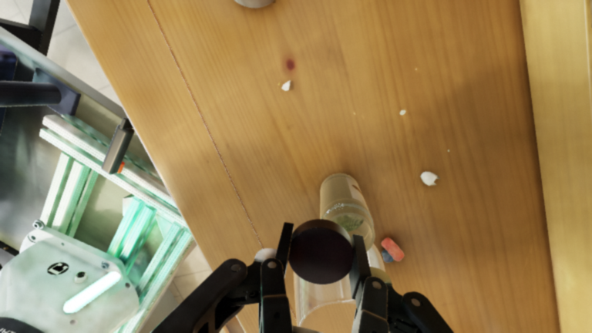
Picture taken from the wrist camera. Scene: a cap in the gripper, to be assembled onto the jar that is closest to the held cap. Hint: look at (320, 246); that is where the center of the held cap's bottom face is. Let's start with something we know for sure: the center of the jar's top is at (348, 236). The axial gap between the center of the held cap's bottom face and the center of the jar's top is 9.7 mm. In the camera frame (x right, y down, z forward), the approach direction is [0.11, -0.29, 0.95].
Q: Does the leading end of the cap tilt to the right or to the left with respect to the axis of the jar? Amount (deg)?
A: 0°
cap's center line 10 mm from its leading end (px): (320, 255)
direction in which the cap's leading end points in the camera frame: [0.10, -0.27, 0.96]
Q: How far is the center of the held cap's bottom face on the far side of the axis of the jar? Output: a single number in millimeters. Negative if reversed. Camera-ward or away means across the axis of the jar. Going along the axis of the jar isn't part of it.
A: 1.1
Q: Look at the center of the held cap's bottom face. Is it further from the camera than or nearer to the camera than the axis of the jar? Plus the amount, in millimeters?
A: further, 1.1 mm
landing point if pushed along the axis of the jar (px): (320, 238)
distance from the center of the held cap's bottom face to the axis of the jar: 20.5 mm
